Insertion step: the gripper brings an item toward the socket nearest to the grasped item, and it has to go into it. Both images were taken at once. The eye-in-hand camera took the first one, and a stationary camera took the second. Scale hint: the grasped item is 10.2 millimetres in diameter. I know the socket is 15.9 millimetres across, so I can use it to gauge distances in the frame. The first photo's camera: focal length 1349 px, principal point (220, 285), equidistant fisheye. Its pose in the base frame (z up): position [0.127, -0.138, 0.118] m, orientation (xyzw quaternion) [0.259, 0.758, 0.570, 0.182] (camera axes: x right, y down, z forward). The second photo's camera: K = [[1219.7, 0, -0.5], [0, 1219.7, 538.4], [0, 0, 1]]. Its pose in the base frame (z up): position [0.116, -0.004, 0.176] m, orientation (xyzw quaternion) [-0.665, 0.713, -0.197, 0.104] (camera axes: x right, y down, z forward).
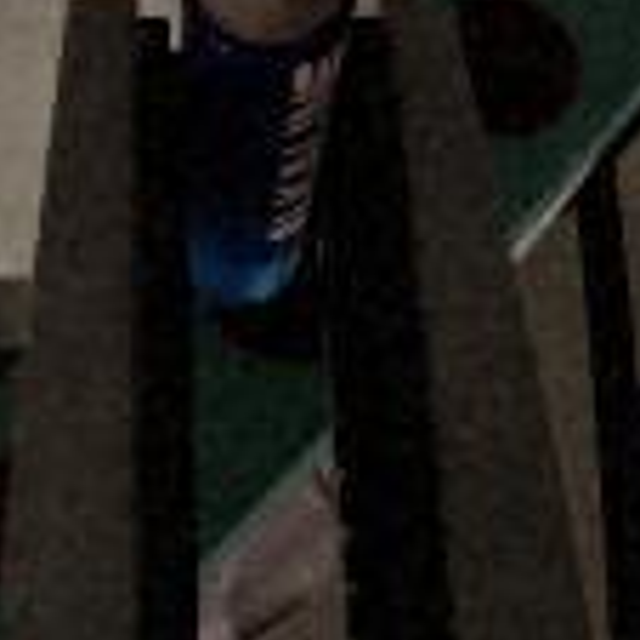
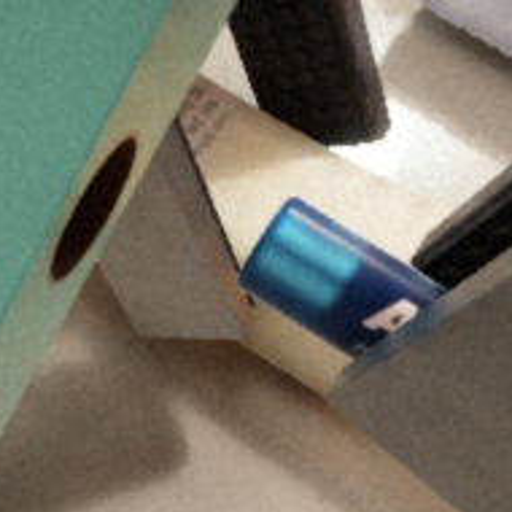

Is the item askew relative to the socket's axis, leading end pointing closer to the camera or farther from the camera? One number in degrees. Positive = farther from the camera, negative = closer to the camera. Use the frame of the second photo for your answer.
-2

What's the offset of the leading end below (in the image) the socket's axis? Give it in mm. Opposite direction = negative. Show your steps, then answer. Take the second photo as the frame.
Leading end at (261, 238), socket at (94, 210)
Gap along the axis ≈ 15.8 mm
Pushed straight in, it lands at (127, 161)
Its miss has a component of 58.8 px up in the image
Scale that way ≈ 10.27 px/mm
Offset = 58.8 / 10.27 = 5.7 mm
Final answer: -5.7

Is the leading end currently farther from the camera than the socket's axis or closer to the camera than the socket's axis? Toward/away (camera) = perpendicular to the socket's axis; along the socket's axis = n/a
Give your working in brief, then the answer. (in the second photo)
The second photo: leading end at (261, 238), socket at (94, 210)
The first photo: leading end at (240, 249), socket at (292, 279)
Let g be the gap along the axis, d the offset away from the second photo's camera, and s the offset downward in the second photo
s ≈ -5.7 mm
In the second photo it looks 15.9 mm out along the axis: 0.98 g + 0.21 d = 15.9
In the first photo it looks -5.1 mm across the axis (right is positive): -0.84 d + 0.54 s = -5.1
Solving: g = 15.7 mm, d = 2.4 mm
Final answer: farther
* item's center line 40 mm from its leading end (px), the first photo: (266, 7)
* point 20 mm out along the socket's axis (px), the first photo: (311, 210)
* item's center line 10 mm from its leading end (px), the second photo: (346, 292)
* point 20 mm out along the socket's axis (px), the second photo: (264, 310)
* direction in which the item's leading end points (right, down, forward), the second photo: [-0.83, -0.55, 0.10]
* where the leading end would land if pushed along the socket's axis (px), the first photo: (233, 299)
